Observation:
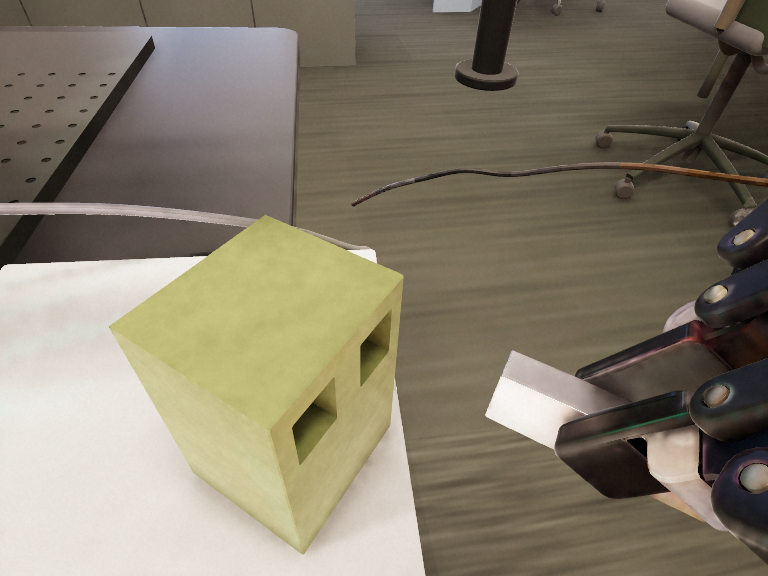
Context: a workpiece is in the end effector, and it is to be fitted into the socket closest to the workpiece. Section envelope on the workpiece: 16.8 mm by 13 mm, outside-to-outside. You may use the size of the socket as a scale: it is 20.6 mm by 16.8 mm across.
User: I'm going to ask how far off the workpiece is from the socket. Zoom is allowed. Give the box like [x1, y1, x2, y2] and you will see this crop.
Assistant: [300, 230, 610, 540]
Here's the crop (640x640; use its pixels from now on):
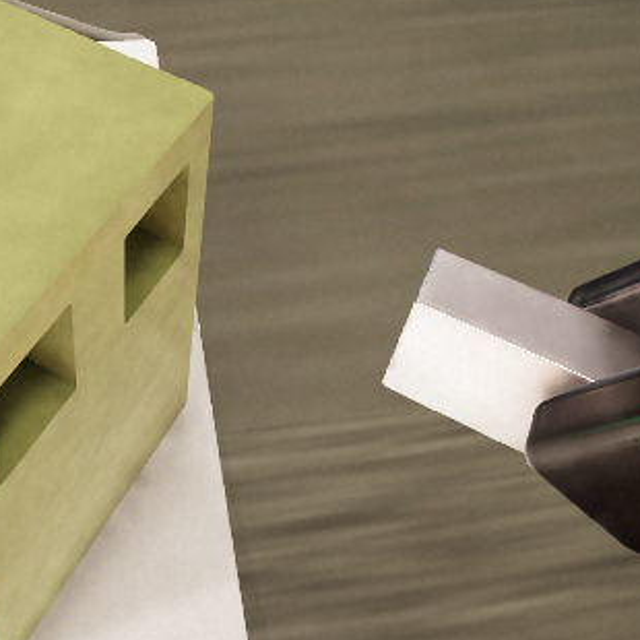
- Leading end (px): (408, 315)
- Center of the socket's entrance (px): (156, 244)
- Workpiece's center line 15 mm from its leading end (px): (514, 364)
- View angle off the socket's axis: 72 degrees
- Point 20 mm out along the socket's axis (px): (280, 308)
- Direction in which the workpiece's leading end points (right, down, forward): [-0.88, -0.38, 0.30]
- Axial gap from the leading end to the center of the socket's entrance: 35.1 mm
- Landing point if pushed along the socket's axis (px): (191, 208)
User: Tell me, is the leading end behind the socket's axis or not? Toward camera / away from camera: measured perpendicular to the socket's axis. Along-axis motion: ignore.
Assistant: Yes
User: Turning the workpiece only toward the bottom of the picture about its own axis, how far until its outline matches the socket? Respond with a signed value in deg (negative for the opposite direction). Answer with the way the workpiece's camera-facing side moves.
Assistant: 11
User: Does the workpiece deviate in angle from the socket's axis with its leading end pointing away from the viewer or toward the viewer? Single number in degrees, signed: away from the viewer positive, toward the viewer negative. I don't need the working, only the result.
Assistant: -3
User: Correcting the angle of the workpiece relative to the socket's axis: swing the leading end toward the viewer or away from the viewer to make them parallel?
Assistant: Away
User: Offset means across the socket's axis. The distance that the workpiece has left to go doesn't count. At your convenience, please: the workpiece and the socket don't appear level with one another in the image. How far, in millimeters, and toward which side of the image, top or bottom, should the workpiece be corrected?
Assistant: Toward the bottom, 7.0 mm
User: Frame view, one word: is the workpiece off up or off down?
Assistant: up
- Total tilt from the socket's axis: 4 degrees
